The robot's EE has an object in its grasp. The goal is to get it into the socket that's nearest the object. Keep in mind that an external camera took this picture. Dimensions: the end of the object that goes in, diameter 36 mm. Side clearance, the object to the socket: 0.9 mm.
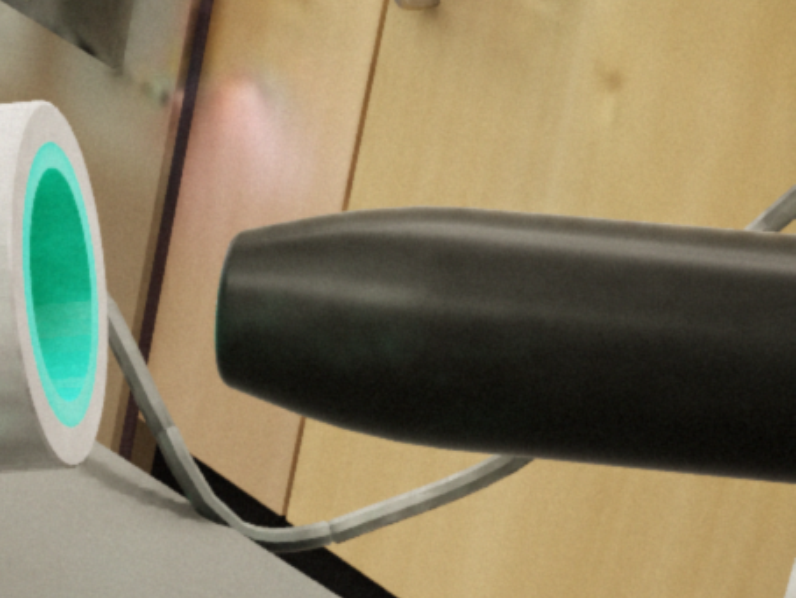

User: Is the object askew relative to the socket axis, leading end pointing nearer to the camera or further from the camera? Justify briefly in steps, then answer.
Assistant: If it were straight, the object would be seen about 78° from end-on
It's seen about 80° from end-on
Its rear end leans 80 - 78 = 2° further from the camera, so its leading end points nearer to the camera
Answer: nearer
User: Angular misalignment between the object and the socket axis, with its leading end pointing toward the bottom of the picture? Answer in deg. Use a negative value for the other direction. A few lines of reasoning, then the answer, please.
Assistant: Leading end at (226, 307)
50 mm back along its center line: (536, 335)
If it were straight, that would be at (535, 284)
The difference has a component of 51.7 px toward the bottom of the picture
At about 6.33 px/mm, that's 51.7 / 6.33 = 8.2 mm
Its rear end leans asin(8.2 / 50) = 9° that way, so its leading end points toward the top of the picture
Answer: -9
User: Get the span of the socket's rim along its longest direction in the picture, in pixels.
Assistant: 234 px
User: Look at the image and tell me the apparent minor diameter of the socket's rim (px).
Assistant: 59 px
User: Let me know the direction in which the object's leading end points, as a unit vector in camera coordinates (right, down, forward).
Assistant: [-0.98, -0.09, 0.16]
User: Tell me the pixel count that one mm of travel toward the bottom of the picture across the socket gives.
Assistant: 6.2
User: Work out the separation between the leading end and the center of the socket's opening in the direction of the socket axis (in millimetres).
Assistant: 26.9 mm
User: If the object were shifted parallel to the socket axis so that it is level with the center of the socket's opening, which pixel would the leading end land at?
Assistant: (64, 320)
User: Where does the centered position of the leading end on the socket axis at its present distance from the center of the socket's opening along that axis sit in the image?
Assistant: (223, 271)
